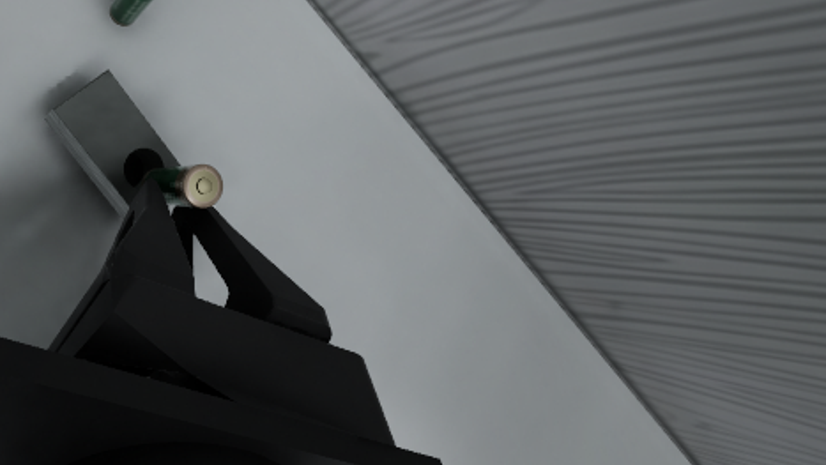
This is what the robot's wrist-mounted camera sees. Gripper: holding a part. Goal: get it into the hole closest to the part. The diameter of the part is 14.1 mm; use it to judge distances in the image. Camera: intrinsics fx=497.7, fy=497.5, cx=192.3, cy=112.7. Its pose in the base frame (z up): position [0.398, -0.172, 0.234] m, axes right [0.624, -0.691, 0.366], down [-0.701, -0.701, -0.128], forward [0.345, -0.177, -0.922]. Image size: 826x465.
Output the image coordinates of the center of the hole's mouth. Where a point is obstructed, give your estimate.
[144, 168]
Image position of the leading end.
[157, 185]
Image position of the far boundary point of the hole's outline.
[164, 168]
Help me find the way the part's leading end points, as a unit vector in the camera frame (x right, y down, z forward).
[-0.37, 0.13, 0.92]
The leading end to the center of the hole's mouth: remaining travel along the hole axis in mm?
Can't tell exactly from this far: probably 0 to 9 mm. A closer look would settle it.
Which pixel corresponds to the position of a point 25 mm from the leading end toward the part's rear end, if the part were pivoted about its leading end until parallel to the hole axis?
[177, 186]
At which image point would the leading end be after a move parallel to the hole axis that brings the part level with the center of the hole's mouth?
[156, 185]
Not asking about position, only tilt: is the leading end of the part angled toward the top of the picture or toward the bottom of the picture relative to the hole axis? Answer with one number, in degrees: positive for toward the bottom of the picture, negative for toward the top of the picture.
0
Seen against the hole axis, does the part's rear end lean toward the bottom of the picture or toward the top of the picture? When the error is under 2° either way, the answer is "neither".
neither
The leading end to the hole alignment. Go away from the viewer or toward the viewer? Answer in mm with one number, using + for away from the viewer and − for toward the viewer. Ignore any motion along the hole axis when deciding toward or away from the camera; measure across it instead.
-5.2
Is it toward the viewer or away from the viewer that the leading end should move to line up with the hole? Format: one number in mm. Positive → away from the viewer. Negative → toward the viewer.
-5.2
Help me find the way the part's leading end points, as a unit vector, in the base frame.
[-0.01, 0.00, -1.00]
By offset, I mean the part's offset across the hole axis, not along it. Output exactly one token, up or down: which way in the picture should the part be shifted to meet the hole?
up
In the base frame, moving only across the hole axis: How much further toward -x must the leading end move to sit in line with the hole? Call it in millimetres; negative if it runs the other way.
-1.5
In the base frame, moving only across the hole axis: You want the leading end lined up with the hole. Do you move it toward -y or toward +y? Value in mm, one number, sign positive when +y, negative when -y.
8.6
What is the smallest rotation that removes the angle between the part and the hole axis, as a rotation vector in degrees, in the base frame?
[0, 0, 0]
